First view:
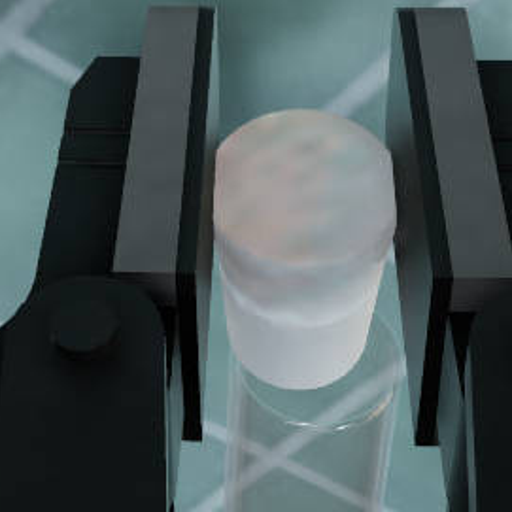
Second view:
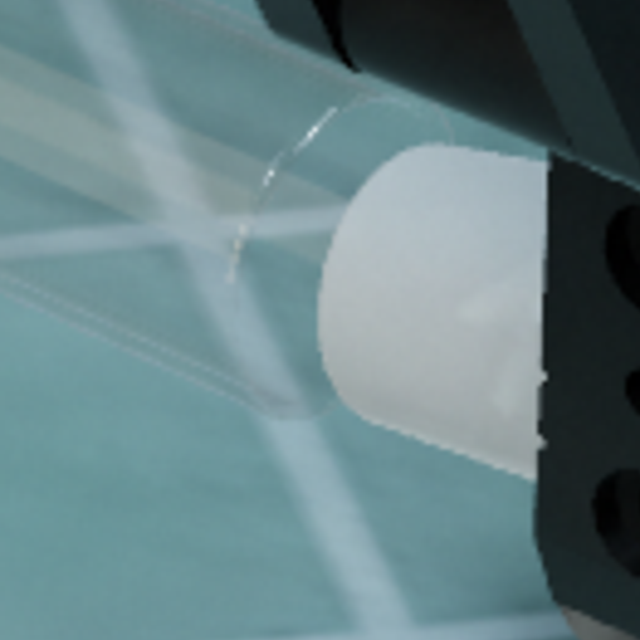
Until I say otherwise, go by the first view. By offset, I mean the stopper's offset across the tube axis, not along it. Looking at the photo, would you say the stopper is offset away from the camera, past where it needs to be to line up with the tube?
Yes
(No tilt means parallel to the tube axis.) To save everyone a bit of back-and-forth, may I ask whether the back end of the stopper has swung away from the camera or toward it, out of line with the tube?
Toward
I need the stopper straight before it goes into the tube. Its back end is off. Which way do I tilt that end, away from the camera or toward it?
Away from the camera.
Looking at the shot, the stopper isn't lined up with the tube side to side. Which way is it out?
Left
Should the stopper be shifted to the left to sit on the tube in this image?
No
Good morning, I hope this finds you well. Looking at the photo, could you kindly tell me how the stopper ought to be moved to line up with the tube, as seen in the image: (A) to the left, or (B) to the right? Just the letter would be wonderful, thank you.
B
